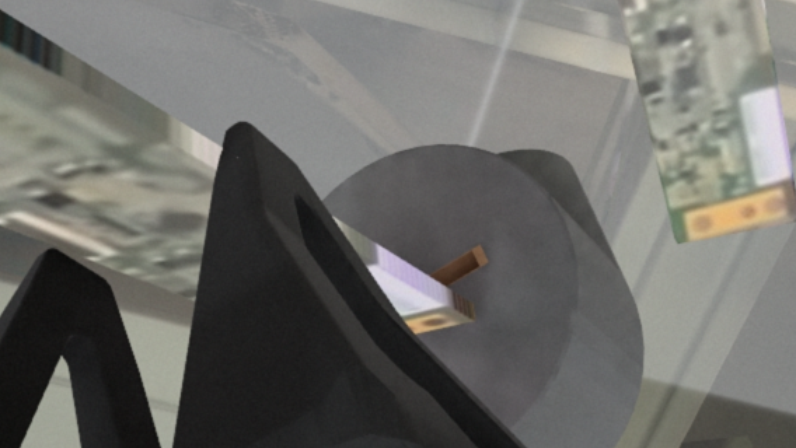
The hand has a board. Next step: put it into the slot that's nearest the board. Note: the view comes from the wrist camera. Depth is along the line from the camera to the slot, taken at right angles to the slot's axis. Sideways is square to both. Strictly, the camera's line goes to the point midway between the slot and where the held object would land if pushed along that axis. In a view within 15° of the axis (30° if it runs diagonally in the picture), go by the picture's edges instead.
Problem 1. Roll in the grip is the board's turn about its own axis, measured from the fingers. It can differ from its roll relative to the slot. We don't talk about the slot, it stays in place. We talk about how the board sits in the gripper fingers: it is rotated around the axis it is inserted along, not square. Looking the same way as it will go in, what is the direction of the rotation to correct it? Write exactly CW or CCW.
CCW

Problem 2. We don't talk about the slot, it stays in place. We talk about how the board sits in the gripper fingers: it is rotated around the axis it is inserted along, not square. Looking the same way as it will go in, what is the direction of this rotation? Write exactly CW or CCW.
CW
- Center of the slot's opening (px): (406, 299)
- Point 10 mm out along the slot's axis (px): (384, 285)

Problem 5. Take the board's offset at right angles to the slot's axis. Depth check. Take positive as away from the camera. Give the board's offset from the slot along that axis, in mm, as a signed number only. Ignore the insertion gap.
-3.6

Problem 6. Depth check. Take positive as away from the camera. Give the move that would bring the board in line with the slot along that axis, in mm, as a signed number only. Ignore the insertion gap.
+3.6

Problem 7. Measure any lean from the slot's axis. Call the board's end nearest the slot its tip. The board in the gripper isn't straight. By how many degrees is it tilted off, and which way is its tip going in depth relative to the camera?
4°, tip away from the camera

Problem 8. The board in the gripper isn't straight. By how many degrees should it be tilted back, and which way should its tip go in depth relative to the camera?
4°, tip toward the camera
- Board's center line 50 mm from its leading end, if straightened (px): (269, 249)

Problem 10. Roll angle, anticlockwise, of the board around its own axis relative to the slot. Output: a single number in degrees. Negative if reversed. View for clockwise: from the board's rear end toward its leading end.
-17
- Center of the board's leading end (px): (398, 329)
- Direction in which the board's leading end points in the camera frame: [0.54, 0.36, 0.76]
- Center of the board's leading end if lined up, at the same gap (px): (403, 297)
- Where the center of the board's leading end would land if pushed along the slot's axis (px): (402, 331)
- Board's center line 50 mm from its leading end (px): (275, 269)
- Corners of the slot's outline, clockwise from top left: (337, 331), (472, 250), (479, 266), (343, 347)

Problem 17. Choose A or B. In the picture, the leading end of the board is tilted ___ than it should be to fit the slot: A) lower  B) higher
B
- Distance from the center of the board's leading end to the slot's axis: 7.5 mm
